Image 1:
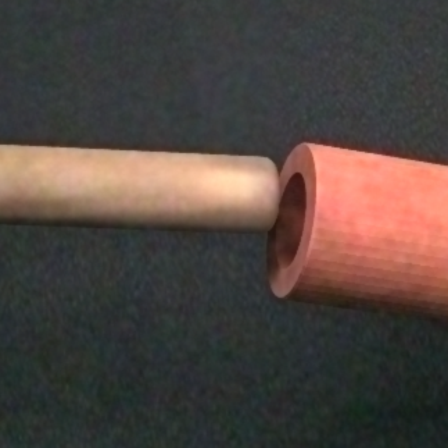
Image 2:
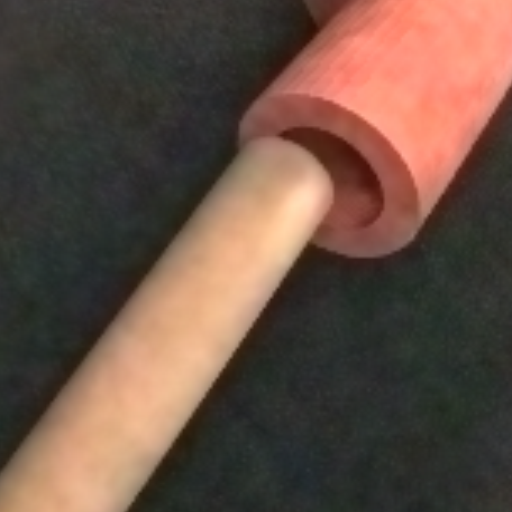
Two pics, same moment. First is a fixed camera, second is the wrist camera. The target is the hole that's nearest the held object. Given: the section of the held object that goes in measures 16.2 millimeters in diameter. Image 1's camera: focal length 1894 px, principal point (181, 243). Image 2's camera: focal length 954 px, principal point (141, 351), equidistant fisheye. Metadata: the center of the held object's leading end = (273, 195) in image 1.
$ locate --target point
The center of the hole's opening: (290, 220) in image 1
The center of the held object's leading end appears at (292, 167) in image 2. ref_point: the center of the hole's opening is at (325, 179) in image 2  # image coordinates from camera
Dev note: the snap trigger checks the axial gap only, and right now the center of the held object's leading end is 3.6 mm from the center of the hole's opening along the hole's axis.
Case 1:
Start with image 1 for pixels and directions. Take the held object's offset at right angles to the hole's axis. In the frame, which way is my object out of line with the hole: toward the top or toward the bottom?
top
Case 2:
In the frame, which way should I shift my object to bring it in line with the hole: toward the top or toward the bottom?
bottom
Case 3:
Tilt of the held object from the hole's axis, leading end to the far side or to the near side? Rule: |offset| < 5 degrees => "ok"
ok
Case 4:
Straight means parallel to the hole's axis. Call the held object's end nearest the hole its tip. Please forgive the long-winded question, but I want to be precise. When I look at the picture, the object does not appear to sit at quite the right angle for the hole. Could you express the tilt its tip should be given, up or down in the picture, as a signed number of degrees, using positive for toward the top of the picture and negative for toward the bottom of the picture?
-7.1°
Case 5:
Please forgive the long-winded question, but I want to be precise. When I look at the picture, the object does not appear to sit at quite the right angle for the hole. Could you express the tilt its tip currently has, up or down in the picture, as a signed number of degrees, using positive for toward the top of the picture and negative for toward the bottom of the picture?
+7.1°
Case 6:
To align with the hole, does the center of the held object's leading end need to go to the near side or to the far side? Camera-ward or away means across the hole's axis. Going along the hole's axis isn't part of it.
Near side
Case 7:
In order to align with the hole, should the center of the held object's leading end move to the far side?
No
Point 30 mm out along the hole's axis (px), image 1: (147, 198)
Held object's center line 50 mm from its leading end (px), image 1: (29, 188)
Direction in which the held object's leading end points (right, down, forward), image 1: [0.98, 0.02, 0.22]
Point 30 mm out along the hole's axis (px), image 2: (221, 312)
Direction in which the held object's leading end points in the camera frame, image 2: [0.54, -0.77, 0.34]
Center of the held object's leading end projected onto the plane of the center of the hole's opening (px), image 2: (304, 153)
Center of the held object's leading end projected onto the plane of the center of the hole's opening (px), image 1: (290, 198)
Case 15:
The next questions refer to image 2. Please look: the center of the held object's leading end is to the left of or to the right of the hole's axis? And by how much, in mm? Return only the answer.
Left, 5.0 mm
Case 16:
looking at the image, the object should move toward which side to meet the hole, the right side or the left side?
the right side
